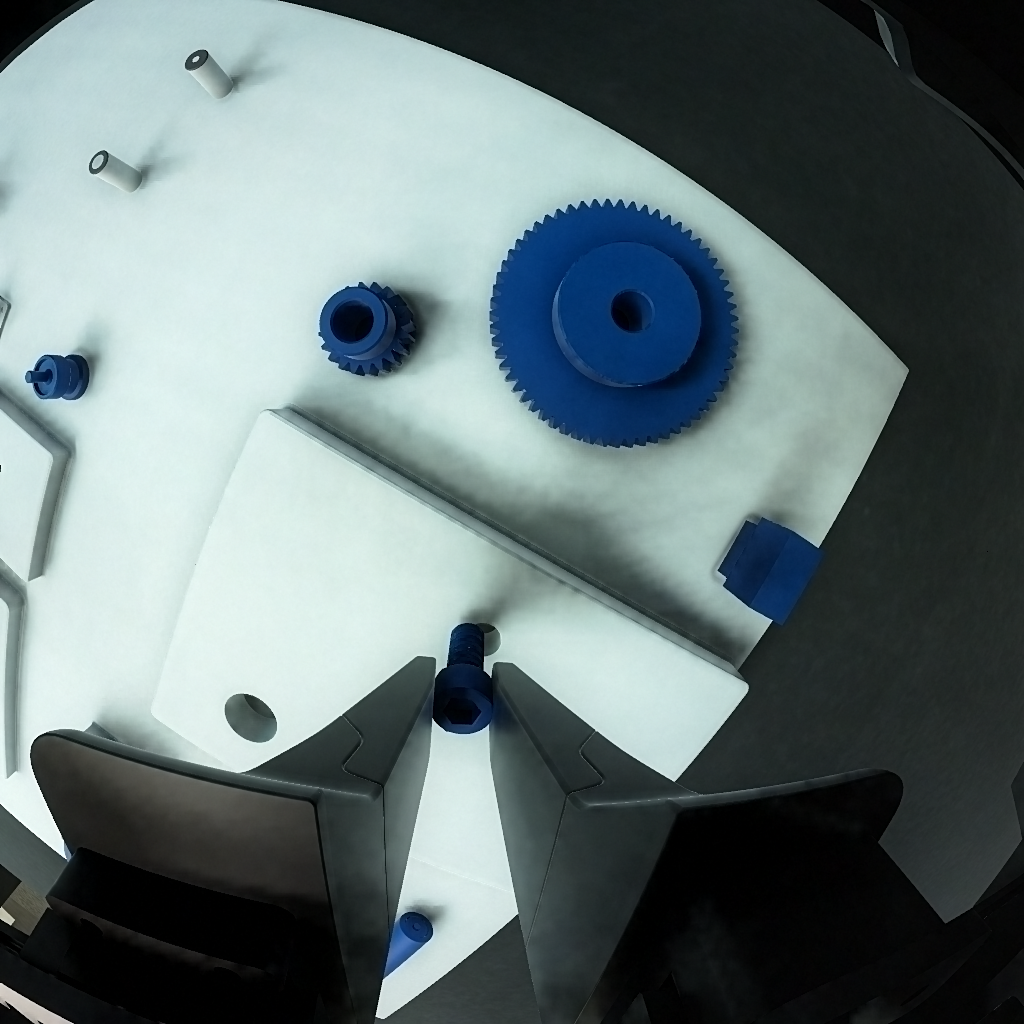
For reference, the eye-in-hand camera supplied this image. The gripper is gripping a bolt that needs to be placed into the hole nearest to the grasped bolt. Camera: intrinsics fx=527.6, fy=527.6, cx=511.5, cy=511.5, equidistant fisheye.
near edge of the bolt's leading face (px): [468, 621]
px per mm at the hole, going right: 4.0
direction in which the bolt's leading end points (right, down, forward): [-0.03, -0.32, 0.95]
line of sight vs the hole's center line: 25.0°
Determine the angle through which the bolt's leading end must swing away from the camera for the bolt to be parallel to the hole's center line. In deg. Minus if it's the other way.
7.7
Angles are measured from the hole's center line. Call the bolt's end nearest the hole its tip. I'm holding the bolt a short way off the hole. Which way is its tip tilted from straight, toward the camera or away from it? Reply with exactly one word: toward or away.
toward
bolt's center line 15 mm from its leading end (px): [464, 672]
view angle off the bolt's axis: 32.4°
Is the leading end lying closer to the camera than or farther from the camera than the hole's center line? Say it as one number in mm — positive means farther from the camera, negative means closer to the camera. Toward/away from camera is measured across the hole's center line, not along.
-2.3
